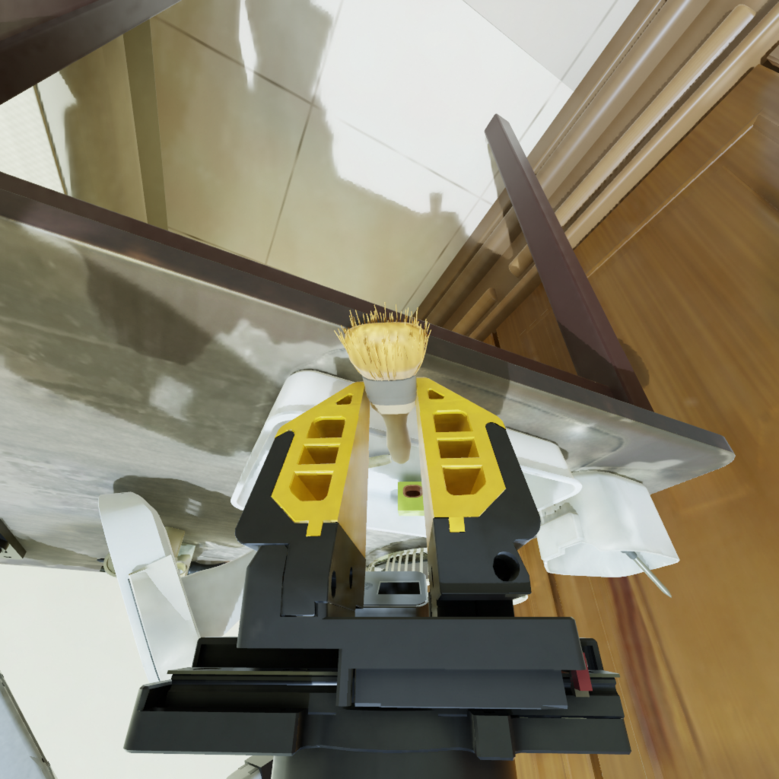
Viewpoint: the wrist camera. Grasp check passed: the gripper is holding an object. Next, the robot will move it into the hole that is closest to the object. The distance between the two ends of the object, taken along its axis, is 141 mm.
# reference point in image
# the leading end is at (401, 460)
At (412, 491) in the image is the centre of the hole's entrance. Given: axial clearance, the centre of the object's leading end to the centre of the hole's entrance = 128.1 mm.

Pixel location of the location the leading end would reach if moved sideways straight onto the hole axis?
(413, 452)

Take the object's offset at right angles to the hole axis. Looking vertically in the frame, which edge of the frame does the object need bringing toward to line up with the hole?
The top edge

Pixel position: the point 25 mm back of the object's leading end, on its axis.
(399, 448)

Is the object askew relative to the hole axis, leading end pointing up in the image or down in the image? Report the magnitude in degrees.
1° down

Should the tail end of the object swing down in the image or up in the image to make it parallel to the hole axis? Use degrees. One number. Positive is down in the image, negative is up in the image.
1

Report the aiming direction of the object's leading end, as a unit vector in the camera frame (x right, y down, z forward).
[0.06, 0.43, 0.90]

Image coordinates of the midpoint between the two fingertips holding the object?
(392, 388)

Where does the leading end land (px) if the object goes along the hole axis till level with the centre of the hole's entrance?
(404, 496)

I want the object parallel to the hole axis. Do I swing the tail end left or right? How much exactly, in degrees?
1° right

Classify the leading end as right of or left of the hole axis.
Left

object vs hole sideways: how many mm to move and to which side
7.5 mm, right
